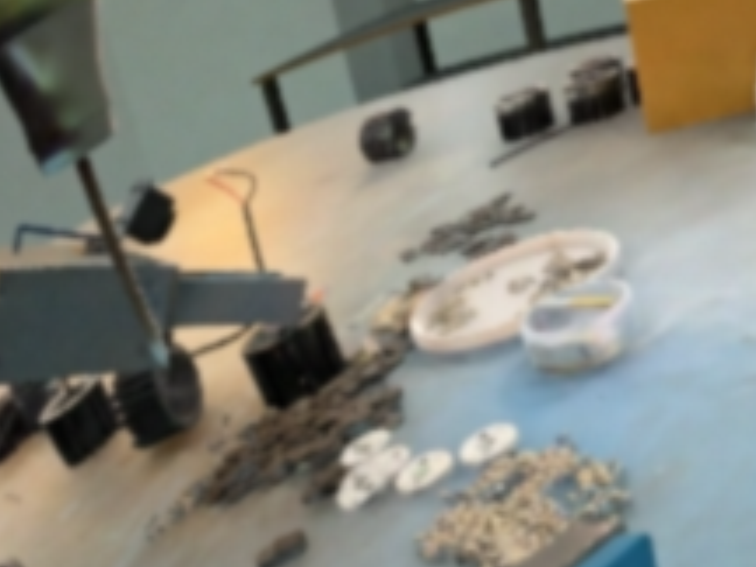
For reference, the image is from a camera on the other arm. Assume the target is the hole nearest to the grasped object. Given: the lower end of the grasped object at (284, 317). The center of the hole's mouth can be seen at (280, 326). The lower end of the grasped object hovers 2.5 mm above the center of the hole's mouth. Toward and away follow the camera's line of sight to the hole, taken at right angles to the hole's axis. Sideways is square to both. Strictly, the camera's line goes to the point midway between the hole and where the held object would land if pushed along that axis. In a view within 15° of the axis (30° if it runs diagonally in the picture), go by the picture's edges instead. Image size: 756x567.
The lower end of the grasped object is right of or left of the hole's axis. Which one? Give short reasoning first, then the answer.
Leading end at (284, 317), hole at (280, 326)
Gap along the axis ≈ 2.5 mm
Pushed straight in, it lands at (286, 321)
Its miss has a component of 7.0 px right
Scale that way ≈ 1.88 px/mm
Offset = 7.0 / 1.88 = 3.7 mm
So: Right
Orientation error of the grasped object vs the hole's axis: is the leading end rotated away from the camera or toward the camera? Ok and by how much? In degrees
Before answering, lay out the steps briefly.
If it were straight, the grasped object would be seen about 75° from end-on
It's seen about 70° from end-on
Its tail end leans 75 - 70 = 5° toward the camera, so its leading end points away from the camera
So: Away, 5°
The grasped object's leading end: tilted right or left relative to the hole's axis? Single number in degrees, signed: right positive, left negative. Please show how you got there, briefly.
Leading end at (284, 317)
10 mm back along its center line: (277, 302)
If it were straight, that would be at (278, 301)
The difference has a component of 1.4 px left
At about 1.89 px/mm, that's 1.4 / 1.89 = 0.7 mm
Its tail end leans asin(0.7 / 10) = 4° that way, so its leading end points right
So: 4
